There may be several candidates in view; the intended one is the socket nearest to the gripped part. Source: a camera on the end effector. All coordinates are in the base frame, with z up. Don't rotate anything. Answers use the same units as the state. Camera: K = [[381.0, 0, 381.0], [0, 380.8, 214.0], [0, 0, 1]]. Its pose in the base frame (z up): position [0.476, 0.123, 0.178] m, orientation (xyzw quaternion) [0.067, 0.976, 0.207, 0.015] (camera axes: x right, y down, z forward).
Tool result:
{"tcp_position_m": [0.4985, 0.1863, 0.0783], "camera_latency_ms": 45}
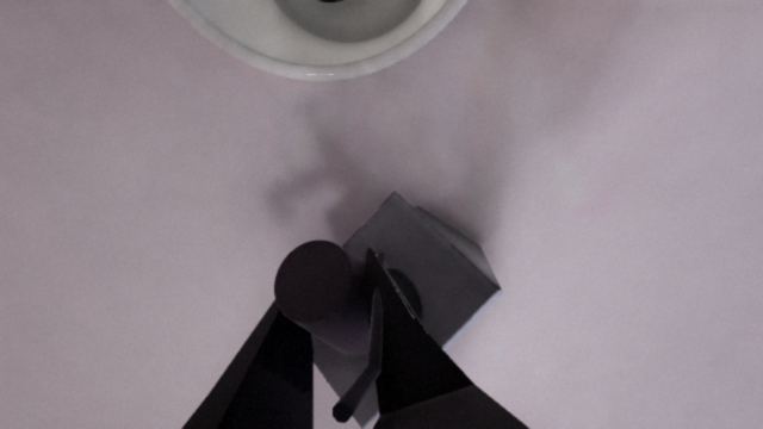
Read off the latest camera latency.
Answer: 45 ms
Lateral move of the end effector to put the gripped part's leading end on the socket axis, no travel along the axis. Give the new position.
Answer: [0.4966, 0.1873, 0.0797]
